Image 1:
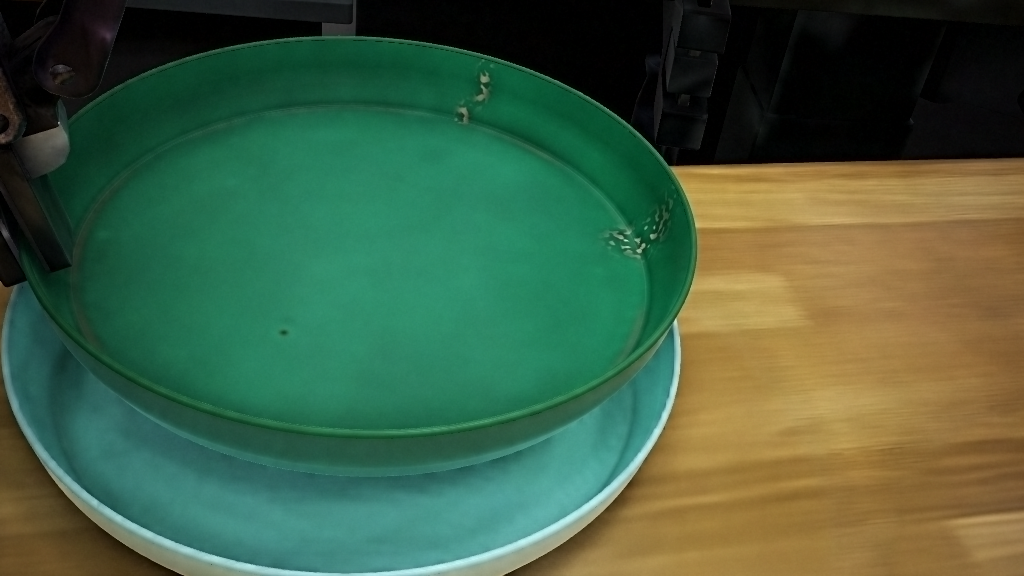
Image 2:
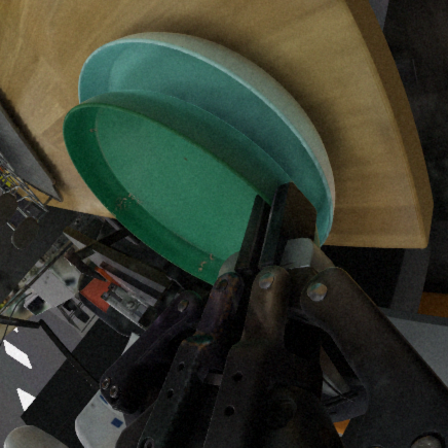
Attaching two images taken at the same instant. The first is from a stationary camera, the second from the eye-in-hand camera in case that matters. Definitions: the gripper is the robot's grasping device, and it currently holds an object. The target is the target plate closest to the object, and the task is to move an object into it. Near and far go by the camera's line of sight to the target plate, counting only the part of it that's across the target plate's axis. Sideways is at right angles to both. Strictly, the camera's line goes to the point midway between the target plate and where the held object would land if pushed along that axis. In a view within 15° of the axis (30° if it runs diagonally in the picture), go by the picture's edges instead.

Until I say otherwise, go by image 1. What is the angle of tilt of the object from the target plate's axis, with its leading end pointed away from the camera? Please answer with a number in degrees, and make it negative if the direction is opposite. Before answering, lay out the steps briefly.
Leading end at [368, 258]
20 mm back along its center line: [369, 201]
If it were straight, that would be at [370, 202]
The difference has a component of 0.6 px away from the camera
At about 2.12 px/mm, that's 0.6 / 2.12 = 0.3 mm
Its rear end leans asin(0.3 / 20) = 1° that way, so its leading end points towards the camera
=> -1

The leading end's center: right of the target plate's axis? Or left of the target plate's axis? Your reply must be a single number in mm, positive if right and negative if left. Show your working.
Leading end at [368, 258], target plate at [356, 301]
Gap along the axis ≈ 2.2 mm
Pushed straight in, it lands at [367, 263]
Its miss has a component of 10.7 px right
Scale that way ≈ 3.53 px/mm
Offset = 10.7 / 3.53 = 3.0 mm
=> 3.0

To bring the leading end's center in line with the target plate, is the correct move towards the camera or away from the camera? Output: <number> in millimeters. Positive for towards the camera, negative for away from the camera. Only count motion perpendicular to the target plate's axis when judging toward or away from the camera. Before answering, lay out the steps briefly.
Image 1: leading end at [368, 258], target plate at [356, 301]
Image 2: leading end at [193, 196], target plate at [185, 176]
Let g be the gap along the axis, d the offset away from image 1's camera, and s the offset to the right in image 1
s ≈ 3.0 mm
In image 1 it looks 12.7 mm out along the axis: 0.75 g + 0.66 d = 12.7
In image 2 it looks 12.6 mm across the axis (right is positive): 0.84 d - 0.54 s = 12.6
Solving: g = 2.0 mm, d = 16.9 mm
=> 16.9
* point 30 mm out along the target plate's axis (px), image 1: [358, 215]
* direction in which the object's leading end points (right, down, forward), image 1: [-0.11, 0.77, 0.63]
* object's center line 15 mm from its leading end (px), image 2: [180, 214]
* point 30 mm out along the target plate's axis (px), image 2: [156, 212]
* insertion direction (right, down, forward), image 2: [0.53, -0.66, 0.54]
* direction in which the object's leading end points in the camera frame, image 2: [0.52, -0.67, 0.53]
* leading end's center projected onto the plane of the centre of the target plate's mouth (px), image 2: [195, 194]

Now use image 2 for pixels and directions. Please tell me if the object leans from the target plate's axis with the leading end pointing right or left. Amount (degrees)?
1° left

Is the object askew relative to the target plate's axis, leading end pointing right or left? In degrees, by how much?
1° left
